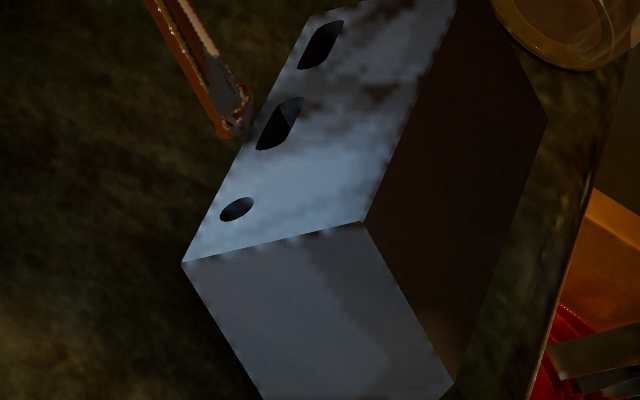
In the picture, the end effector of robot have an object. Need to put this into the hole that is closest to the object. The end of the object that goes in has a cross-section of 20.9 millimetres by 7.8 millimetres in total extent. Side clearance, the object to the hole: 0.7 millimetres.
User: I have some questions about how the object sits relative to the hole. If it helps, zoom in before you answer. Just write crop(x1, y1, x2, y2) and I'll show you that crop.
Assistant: crop(160, 0, 360, 200)
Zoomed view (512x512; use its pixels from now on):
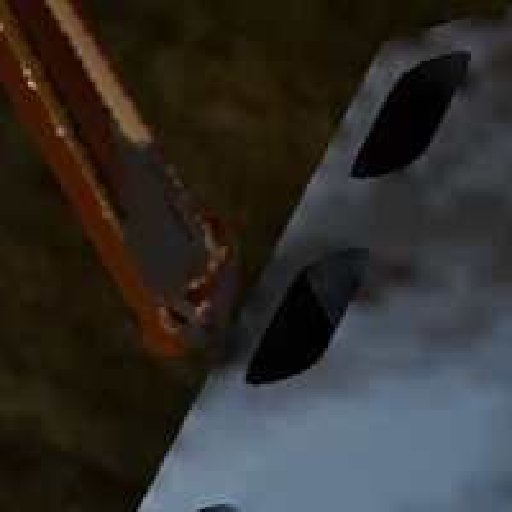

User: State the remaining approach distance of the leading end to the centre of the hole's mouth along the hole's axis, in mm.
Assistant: 1.8 mm

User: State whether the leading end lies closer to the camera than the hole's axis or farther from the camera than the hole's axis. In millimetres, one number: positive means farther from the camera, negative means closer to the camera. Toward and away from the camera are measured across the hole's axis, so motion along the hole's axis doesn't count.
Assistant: 8.0

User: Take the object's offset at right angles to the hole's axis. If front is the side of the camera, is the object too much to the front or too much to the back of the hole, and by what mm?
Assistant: Too much to the back, 8.0 mm.

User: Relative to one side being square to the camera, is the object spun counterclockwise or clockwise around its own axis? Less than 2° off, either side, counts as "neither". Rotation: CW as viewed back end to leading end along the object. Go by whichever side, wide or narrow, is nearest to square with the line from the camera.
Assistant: clockwise

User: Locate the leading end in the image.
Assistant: [206, 316]

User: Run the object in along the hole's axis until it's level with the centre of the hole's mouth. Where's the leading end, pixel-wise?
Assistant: [214, 330]

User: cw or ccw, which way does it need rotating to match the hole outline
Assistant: cw

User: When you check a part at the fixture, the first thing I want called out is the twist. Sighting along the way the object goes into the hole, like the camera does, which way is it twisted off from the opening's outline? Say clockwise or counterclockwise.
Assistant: counterclockwise

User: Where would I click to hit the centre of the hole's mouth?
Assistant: [308, 315]

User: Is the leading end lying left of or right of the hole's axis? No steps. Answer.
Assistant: left

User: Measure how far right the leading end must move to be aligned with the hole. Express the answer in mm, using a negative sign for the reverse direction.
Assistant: 8.7

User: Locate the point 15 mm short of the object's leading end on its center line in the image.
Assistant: [135, 193]
